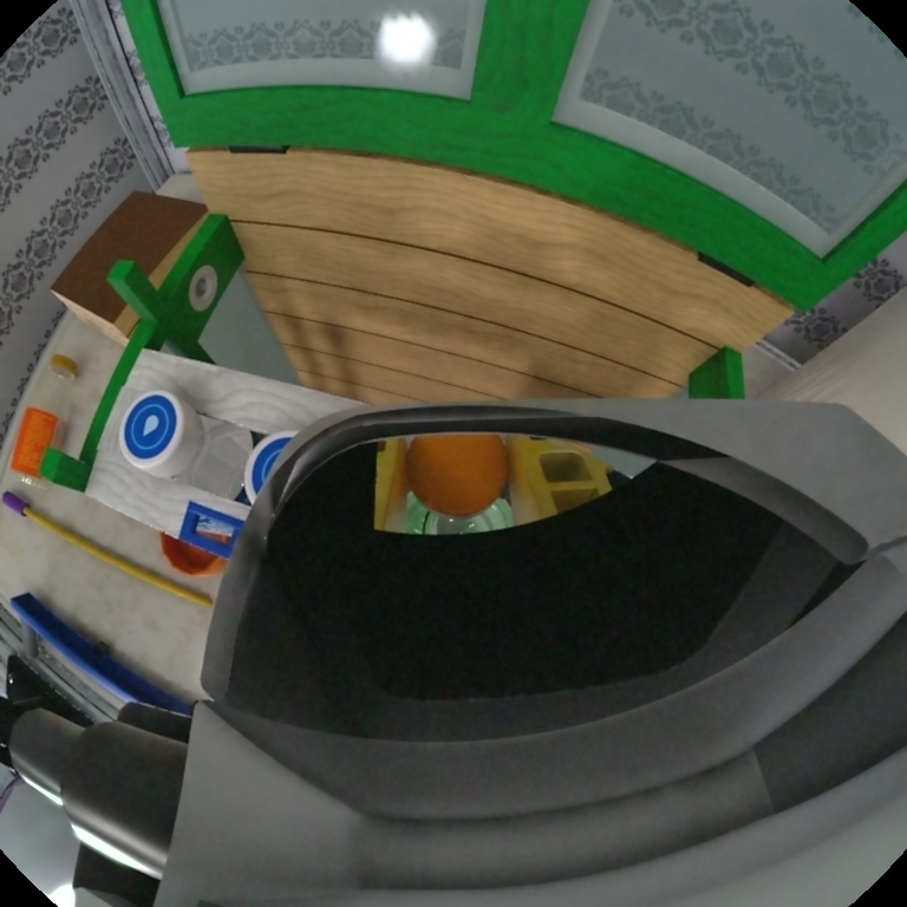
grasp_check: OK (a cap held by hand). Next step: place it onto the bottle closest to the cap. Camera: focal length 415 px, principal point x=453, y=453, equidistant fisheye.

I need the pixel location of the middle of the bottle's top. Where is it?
x=471, y=528
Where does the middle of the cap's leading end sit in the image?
x=456, y=471
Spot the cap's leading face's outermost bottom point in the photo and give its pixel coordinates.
x=457, y=520
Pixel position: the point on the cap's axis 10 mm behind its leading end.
x=457, y=465
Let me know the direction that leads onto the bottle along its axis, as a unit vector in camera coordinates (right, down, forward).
[-0.10, 0.27, 0.96]
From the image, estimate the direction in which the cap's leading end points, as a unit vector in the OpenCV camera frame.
[0.00, 0.23, 0.97]
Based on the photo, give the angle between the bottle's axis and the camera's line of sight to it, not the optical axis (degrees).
10°
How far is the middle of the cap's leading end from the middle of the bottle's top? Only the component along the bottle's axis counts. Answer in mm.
Unclear from nearly end-on: roughly 0 to 7 mm. A look from the side would settle it.
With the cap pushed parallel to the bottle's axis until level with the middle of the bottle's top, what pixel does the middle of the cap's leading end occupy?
x=455, y=474
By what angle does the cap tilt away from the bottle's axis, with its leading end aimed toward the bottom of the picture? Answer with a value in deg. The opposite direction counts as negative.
-2
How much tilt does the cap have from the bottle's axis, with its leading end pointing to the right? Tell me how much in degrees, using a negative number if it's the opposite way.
6
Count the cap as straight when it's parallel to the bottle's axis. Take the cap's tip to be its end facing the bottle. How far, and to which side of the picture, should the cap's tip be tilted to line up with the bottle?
6° to the left
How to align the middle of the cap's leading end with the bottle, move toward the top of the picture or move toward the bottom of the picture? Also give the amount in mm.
Down, 17 mm
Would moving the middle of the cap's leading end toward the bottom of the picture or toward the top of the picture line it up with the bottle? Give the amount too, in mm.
Down, 17 mm
